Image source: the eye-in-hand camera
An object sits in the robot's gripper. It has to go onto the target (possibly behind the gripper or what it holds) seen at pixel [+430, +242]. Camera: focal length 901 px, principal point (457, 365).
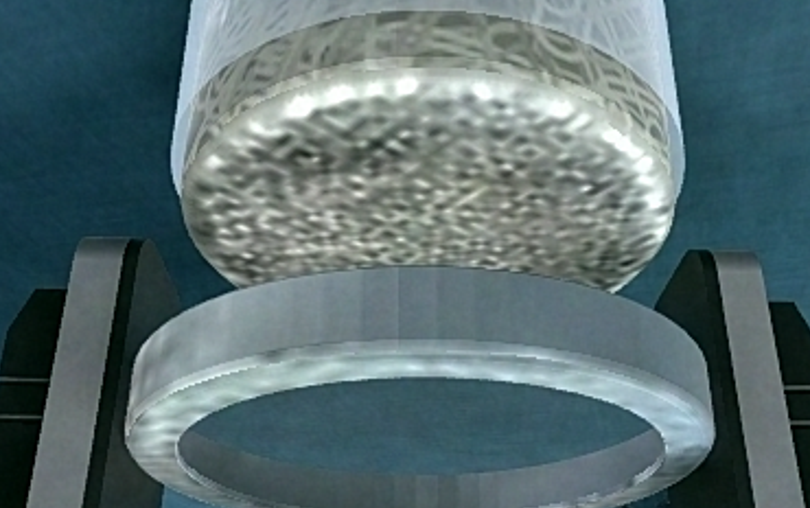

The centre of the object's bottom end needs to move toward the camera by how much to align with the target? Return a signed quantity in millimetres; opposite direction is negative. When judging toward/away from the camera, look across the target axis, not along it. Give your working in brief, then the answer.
Leading end at (423, 400), target at (430, 242)
Gap along the axis ≈ 17.7 mm
Pushed straight on, it lands at (423, 264)
Its miss has a component of 22.1 px away from the camera
Scale that way ≈ 4.31 px/mm
Offset = 22.1 / 4.31 = 5.1 mm
Answer: 5.1
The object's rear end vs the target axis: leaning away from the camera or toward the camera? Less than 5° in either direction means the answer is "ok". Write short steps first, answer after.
Leading end at (423, 400)
10 mm back along its center line: (423, 486)
If it were straight, that would be at (423, 486)
The difference has a component of 0.1 px away from the camera
At about 2.52 px/mm, that's 0.1 / 2.52 = 0.0 mm
Its rear end leans asin(0.0 / 10) = 0° that way
Answer: ok
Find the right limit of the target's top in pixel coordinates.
(670, 243)
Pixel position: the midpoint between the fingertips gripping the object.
(423, 289)
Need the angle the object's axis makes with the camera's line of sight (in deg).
69°
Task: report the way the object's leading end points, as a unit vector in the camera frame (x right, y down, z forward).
[-0.02, -0.92, 0.39]
